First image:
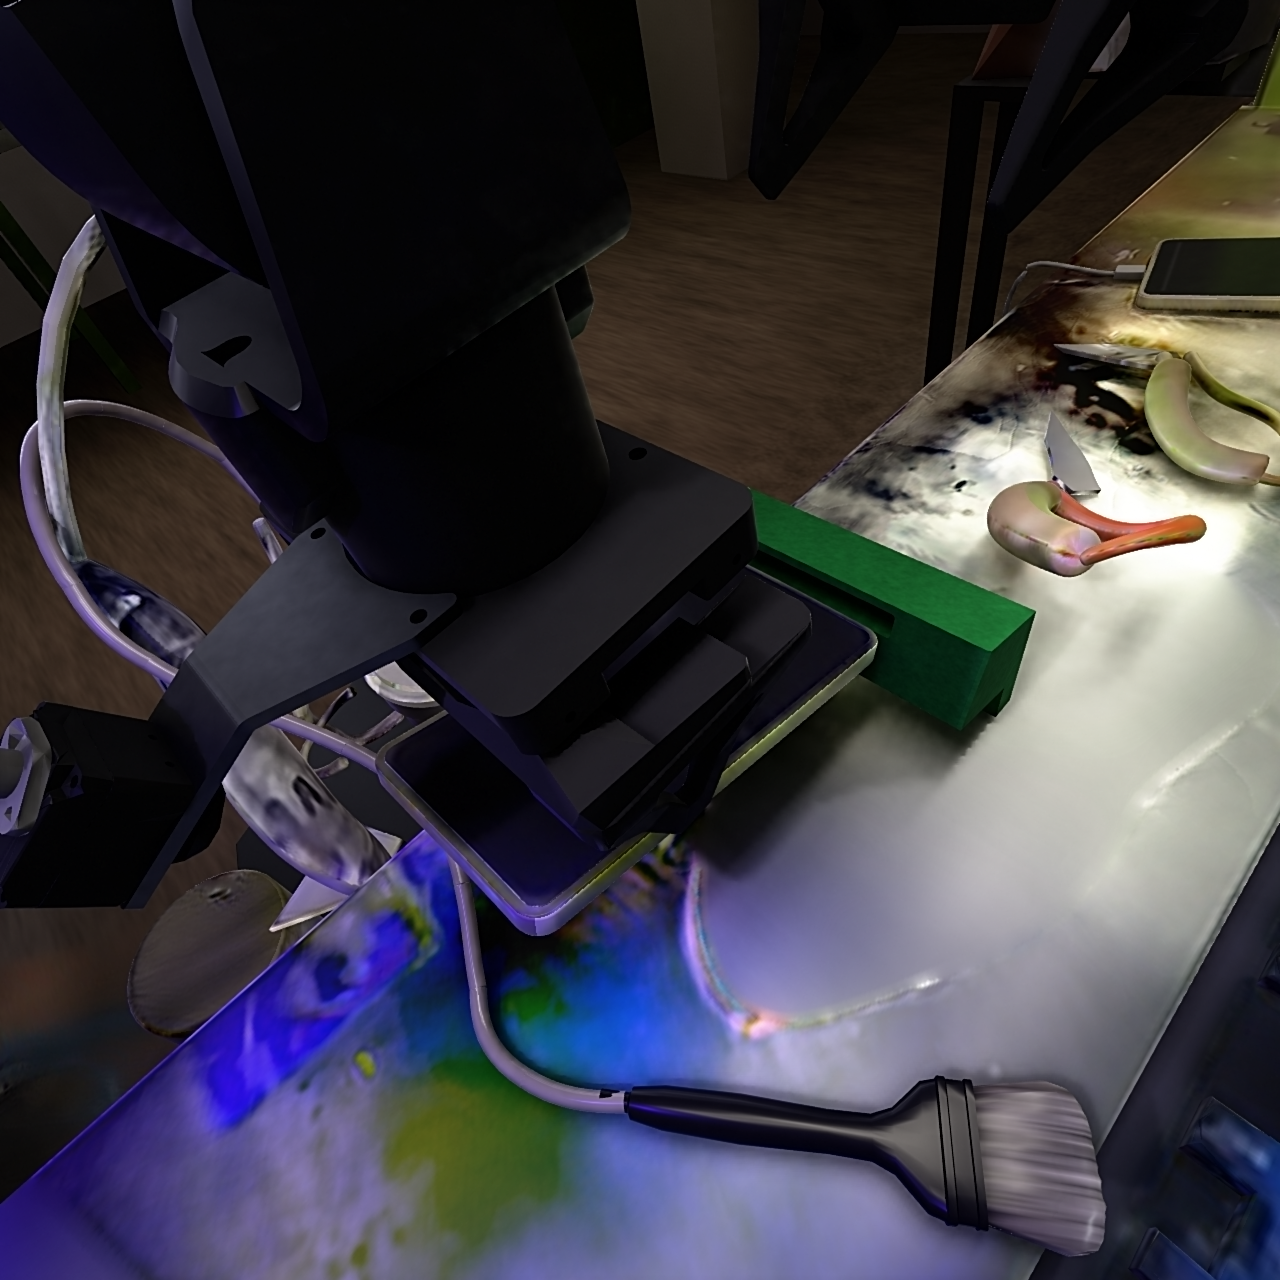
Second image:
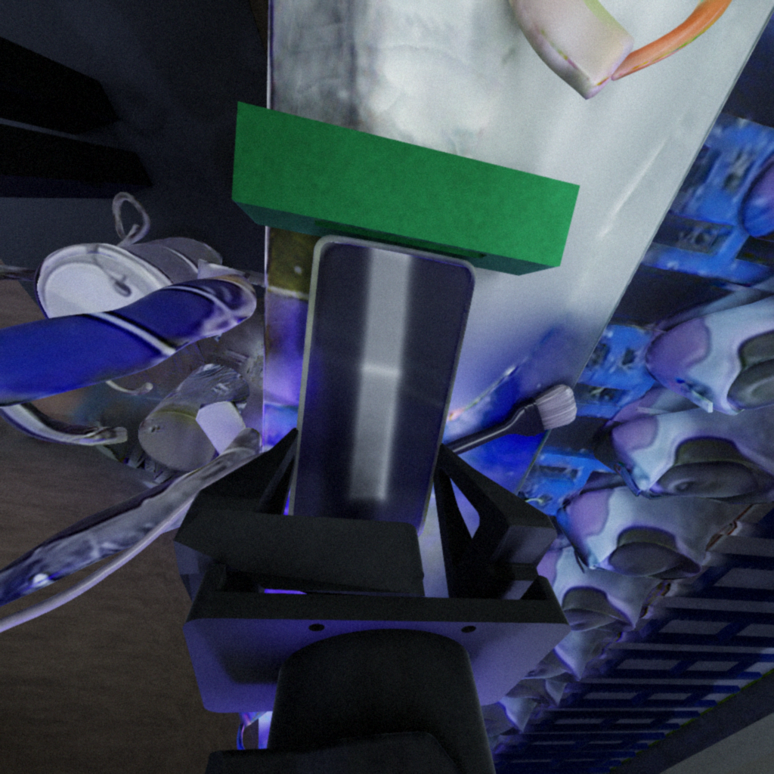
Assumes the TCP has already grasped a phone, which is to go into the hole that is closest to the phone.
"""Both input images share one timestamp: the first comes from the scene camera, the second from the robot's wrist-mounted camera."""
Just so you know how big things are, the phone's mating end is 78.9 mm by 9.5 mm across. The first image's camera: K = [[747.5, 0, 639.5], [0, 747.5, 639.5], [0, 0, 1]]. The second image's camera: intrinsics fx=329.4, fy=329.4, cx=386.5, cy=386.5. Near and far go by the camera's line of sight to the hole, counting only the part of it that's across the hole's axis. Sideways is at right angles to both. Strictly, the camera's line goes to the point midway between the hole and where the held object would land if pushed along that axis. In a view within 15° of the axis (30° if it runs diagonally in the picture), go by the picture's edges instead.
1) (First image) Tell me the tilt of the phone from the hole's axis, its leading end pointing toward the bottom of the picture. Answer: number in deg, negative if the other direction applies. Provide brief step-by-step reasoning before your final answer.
Leading end at (796, 598)
50 mm back along its center line: (711, 657)
If it were straight, that would be at (711, 650)
The difference has a component of 5.7 px toward the bottom of the picture
At about 2.84 px/mm, that's 5.7 / 2.84 = 2.0 mm
Its back end leans asin(2.0 / 50) = 2° that way, so its leading end points toward the top of the picture
=> -2

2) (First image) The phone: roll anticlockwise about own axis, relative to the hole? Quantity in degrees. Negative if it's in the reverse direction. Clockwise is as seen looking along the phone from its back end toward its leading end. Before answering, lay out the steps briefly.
Across its leading end, its midline runs from (728, 562) to (874, 639)
Matched to the hole, that would run from (727, 563) to (875, 638)
So it's rolled about 1° clockwise
=> -1

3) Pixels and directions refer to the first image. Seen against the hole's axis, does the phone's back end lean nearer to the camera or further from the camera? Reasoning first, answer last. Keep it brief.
Leading end at (796, 598)
50 mm back along its center line: (711, 657)
If it were straight, that would be at (711, 650)
The difference has a component of 3.2 px further from the camera
At about 1.78 px/mm, that's 3.2 / 1.78 = 1.8 mm
Its back end leans asin(1.8 / 50) = 2° that way, so its leading end points nearer to the camera
=> Further

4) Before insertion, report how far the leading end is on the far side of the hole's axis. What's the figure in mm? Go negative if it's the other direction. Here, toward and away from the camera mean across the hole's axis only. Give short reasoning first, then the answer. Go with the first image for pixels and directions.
The first image: leading end at (796, 598), hole at (801, 582)
The second image: leading end at (400, 247), hole at (402, 240)
Let g be the gap along the axis, d the offset away from the first image's camera, and s the offset downward in the first image
s ≈ 4.3 mm
In the first image it looks 4.6 mm out along the axis: 0.68 g + 0.73 d - 0.01 s = 4.6
In the second image it looks 3.3 mm out along the axis: 0.97 g + 0.15 d + 0.16 s = 3.3
Solving: g = 2.0 mm, d = 4.5 mm
=> 4.5
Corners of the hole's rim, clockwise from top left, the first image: (724, 533), (895, 616), (889, 639), (722, 554)
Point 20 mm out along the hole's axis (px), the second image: (395, 285)
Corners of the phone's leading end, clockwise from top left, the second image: (325, 231), (472, 260), (465, 261), (326, 235)
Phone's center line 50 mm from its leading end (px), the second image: (384, 350)
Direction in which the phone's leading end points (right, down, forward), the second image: [0.16, -0.96, -0.24]
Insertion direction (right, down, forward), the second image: [0.16, -0.97, -0.19]
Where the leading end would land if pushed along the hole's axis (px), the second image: (400, 243)
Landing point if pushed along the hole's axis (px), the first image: (799, 596)

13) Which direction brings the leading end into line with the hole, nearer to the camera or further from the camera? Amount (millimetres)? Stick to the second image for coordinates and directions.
Nearer, 6.3 mm

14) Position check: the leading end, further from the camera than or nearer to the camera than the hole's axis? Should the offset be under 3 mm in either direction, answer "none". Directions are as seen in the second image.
Further

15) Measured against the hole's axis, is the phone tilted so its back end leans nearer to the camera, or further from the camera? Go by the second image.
Further

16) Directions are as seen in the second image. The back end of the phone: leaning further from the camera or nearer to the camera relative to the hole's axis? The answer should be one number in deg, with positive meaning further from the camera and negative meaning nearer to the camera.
3
